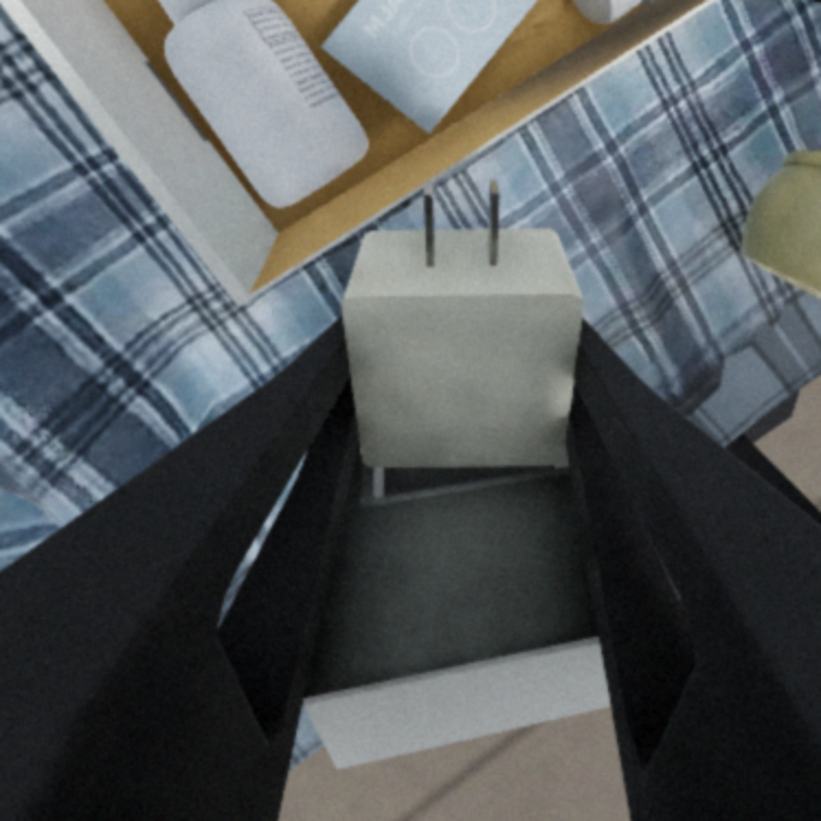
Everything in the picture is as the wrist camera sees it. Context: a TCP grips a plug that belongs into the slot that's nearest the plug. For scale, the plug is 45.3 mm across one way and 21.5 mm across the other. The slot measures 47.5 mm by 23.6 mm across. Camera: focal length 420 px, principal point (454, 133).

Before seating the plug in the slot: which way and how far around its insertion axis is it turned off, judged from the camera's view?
clockwise 7°

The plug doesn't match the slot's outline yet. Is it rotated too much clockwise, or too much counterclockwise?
It's rotated too much clockwise.

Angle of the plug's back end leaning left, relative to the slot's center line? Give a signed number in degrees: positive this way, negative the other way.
0

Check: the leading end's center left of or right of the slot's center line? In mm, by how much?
left, 2.0 mm

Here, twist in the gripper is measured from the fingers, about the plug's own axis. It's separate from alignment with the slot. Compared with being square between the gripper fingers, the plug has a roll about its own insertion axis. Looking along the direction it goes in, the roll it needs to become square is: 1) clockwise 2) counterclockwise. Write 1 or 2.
1

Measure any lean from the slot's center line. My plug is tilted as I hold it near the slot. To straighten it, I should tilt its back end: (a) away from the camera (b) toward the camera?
b

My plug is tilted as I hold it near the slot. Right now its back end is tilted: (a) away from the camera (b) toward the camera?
a

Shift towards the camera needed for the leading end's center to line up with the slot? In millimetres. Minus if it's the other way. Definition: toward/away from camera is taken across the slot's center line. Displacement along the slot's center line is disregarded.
-0.5
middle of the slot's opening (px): (470, 426)
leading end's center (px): (462, 421)
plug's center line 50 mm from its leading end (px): (461, 254)
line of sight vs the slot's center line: 30°
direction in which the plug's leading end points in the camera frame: [0.01, 0.93, 0.36]
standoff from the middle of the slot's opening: 3.0 mm
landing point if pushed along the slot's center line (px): (462, 428)
